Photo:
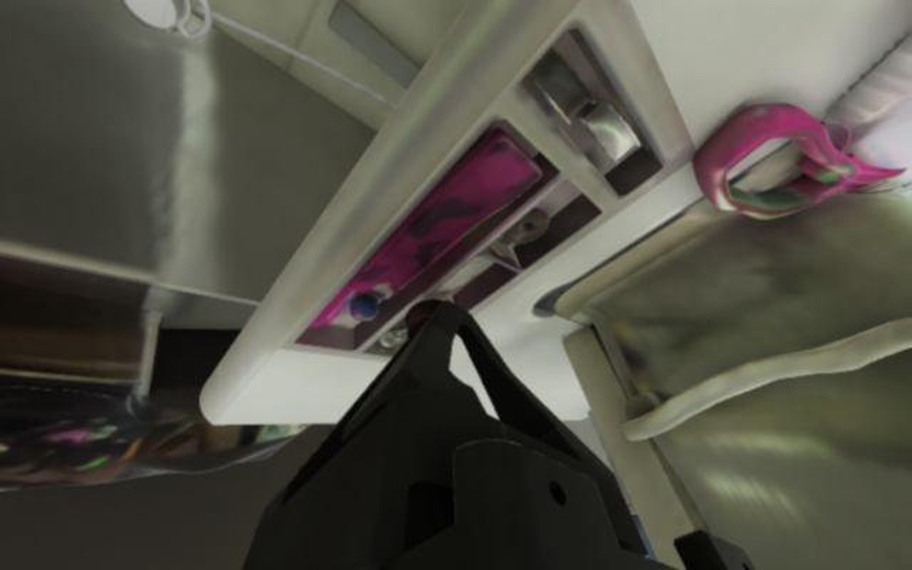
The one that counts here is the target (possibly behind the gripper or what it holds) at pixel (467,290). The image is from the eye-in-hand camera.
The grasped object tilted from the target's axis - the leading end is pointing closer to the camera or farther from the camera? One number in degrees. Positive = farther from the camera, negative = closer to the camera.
12
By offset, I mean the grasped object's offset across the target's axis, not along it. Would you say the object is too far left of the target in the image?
Yes
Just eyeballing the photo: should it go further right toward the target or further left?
It should go further right.
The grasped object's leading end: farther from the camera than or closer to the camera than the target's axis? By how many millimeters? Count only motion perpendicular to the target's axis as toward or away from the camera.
closer, 11.0 mm
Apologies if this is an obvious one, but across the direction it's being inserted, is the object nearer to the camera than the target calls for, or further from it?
nearer
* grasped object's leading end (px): (429, 316)
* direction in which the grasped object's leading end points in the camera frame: [-0.21, -0.66, 0.72]
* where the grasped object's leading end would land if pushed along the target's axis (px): (423, 287)
